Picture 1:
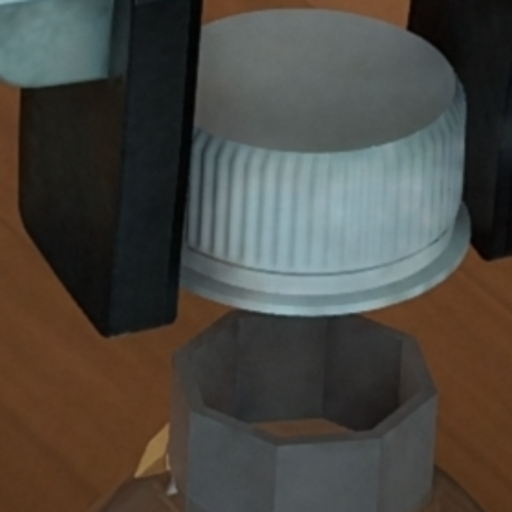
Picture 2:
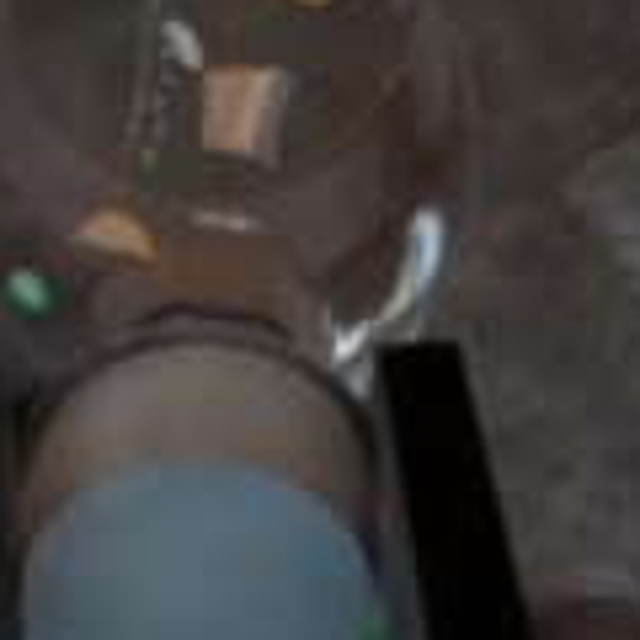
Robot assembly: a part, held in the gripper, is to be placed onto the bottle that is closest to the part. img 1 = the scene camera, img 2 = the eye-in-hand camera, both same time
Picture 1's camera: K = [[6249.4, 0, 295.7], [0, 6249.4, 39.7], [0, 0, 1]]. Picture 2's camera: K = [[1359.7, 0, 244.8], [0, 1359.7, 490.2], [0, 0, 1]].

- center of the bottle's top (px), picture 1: (304, 373)
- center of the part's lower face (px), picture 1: (300, 230)
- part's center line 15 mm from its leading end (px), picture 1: (305, 85)
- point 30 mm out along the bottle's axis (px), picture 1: (318, 88)
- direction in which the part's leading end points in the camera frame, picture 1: [-0.03, 0.88, 0.48]
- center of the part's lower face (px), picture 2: (200, 473)
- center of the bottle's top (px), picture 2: (201, 408)
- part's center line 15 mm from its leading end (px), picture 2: (196, 594)
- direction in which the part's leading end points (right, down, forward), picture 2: [0.00, -0.63, 0.78]
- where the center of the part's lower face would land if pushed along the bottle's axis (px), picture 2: (203, 381)
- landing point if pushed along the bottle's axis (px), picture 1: (294, 354)
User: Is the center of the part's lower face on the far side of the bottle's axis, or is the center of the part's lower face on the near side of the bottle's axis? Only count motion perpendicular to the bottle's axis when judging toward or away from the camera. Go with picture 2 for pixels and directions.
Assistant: near side
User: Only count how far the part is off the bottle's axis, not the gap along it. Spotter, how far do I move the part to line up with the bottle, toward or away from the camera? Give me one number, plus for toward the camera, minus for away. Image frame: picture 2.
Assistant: -3.2 mm
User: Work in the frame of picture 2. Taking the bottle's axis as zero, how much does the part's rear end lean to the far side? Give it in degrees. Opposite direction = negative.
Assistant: -1
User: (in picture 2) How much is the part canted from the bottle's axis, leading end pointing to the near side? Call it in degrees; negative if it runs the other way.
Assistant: -1
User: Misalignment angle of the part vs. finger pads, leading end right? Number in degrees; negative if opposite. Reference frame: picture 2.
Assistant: 0
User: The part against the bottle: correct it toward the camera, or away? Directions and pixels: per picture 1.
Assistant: toward the camera
